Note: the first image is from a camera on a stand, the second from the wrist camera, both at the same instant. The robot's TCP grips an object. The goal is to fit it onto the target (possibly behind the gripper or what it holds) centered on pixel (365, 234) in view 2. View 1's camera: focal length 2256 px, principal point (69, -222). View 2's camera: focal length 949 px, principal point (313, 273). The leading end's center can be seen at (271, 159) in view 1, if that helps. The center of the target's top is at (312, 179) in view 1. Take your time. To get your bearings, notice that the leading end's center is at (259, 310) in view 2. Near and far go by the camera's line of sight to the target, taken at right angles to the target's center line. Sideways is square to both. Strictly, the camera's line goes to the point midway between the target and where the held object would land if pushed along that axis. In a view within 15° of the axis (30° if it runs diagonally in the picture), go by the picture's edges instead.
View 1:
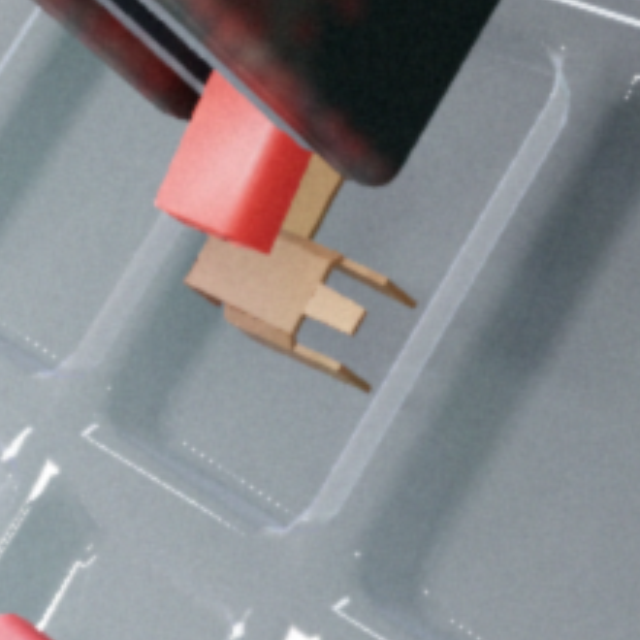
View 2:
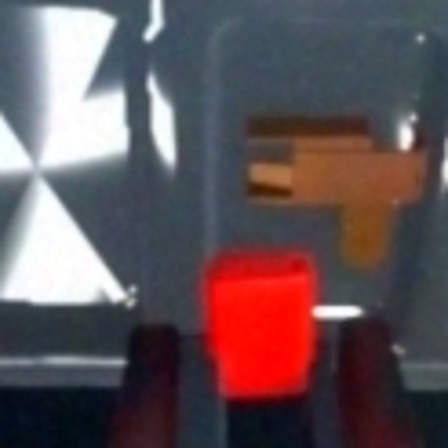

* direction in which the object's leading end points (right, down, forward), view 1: [0.69, 0.45, 0.56]
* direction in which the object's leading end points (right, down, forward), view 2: [-0.08, -0.53, 0.84]
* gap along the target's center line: 13.7 mm
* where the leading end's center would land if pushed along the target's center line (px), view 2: (256, 209)
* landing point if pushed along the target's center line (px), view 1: (396, 260)
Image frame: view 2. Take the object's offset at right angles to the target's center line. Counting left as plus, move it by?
-9.6 mm
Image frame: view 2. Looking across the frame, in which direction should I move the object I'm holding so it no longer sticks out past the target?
To the right.
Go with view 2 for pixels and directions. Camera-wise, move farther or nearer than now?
Farther
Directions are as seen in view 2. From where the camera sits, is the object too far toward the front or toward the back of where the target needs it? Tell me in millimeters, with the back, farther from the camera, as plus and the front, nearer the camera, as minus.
-4.1 mm
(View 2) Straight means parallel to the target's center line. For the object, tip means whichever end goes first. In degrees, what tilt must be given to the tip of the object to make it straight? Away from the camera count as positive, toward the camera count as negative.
-7.1°
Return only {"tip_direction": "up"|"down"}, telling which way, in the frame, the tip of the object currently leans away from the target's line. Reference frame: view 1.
{"tip_direction": "up"}
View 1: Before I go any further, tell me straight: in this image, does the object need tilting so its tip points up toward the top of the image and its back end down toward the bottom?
No
